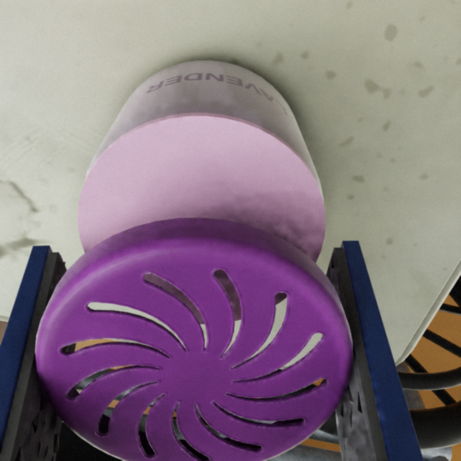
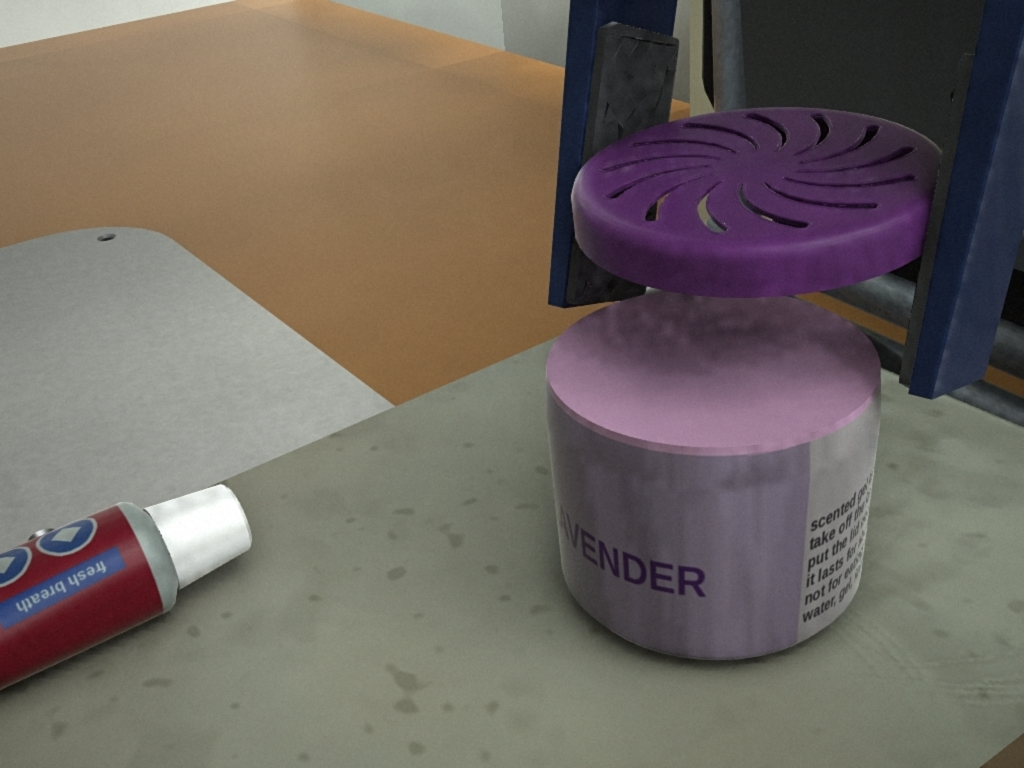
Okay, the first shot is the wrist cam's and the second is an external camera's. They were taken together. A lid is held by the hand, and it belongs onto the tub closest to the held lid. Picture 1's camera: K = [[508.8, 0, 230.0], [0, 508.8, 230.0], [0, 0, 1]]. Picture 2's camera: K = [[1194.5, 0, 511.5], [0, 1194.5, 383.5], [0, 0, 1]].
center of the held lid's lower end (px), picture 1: [197, 348]
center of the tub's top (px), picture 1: [202, 233]
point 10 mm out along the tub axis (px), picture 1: [200, 259]
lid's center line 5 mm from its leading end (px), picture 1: [196, 365]
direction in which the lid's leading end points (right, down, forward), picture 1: [-0.03, -0.50, 0.86]
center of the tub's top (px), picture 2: [709, 358]
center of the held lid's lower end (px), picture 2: [756, 212]
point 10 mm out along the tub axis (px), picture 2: [710, 306]
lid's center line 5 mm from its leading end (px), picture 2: [755, 184]
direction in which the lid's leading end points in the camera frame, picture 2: [0.12, 0.85, 0.52]
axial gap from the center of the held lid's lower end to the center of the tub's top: 22 mm
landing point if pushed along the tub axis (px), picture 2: [753, 326]
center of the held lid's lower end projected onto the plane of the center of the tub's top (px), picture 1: [201, 281]

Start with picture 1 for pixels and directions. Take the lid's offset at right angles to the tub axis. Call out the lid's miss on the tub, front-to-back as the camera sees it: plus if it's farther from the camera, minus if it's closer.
+14 mm

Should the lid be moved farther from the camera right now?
No

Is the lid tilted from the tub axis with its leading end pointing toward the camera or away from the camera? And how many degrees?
away, 3°

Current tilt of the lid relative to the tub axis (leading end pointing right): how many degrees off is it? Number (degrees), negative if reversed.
-1
